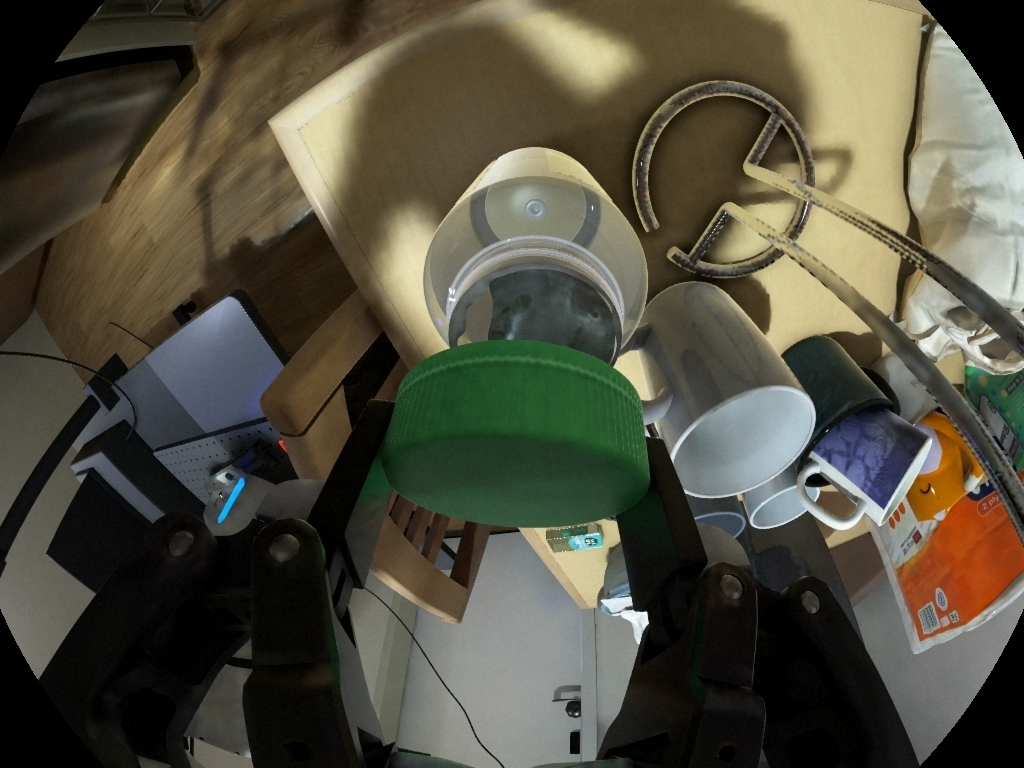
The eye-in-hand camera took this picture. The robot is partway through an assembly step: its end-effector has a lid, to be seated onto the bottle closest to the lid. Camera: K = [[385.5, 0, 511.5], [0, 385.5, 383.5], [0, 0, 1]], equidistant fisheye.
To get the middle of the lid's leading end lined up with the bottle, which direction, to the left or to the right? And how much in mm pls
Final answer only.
right, 3.5 mm

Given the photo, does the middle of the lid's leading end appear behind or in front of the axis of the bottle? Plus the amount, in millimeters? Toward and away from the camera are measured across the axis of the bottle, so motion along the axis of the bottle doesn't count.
behind, 6.8 mm

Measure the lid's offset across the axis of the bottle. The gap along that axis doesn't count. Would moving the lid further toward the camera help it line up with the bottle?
Yes

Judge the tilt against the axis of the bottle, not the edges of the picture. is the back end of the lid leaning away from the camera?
yes

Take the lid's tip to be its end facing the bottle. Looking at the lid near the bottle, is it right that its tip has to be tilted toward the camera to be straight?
No
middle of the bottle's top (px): [535, 343]
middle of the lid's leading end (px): [518, 421]
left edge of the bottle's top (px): [447, 341]
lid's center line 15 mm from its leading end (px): [514, 479]
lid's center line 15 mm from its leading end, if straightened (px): [515, 471]
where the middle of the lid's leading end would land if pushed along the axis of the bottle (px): [522, 362]
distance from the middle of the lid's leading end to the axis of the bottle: 7.6 mm
